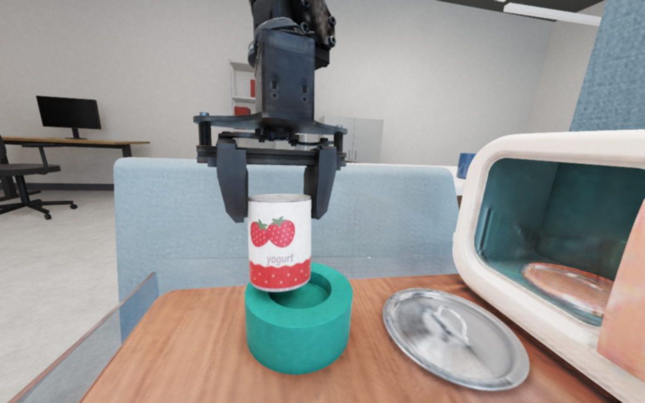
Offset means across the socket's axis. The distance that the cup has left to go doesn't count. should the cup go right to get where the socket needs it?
yes

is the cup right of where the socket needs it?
no

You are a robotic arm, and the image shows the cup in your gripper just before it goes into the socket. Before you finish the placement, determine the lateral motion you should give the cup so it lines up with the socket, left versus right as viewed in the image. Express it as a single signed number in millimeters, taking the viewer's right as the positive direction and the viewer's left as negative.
+14.0 mm

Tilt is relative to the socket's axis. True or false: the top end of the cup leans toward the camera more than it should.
False

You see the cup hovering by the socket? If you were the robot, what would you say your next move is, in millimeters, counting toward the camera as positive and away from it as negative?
+3.8 mm

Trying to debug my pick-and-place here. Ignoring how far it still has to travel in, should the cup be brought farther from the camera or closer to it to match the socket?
Closer

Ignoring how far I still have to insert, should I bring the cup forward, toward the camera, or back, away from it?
I should bring it forward.
